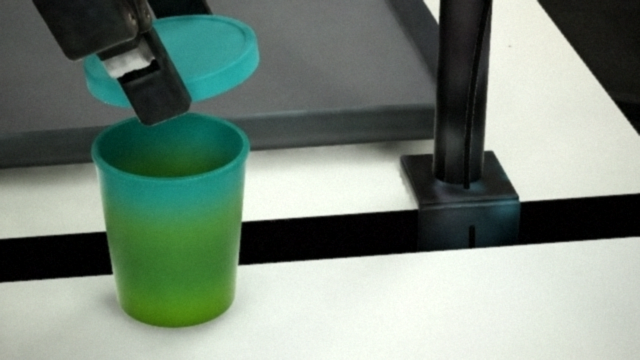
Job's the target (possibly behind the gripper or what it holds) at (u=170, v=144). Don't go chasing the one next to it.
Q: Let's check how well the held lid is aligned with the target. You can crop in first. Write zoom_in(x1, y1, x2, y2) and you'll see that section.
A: zoom_in(40, 0, 390, 350)
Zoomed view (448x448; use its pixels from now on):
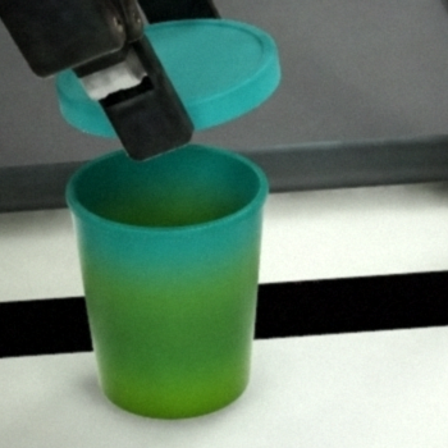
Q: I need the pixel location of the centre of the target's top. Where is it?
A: (167, 184)
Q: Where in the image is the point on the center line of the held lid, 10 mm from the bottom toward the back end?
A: (165, 61)
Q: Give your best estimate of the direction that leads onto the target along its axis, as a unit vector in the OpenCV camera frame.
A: [-0.01, 0.89, 0.46]
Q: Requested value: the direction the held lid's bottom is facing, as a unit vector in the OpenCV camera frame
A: [0.12, 0.88, 0.46]
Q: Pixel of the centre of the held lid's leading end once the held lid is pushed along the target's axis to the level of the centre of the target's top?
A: (174, 178)
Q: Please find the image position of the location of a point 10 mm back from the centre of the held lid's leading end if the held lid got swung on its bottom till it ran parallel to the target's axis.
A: (169, 61)
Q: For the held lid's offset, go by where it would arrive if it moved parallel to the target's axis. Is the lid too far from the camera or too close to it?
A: Too far from the camera, by 4.1 mm.
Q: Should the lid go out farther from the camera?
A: No
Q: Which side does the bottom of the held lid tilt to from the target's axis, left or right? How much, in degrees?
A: right, 8°
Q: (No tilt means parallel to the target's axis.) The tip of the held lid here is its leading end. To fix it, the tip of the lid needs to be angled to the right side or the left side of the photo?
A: It needs to be angled to the left side.
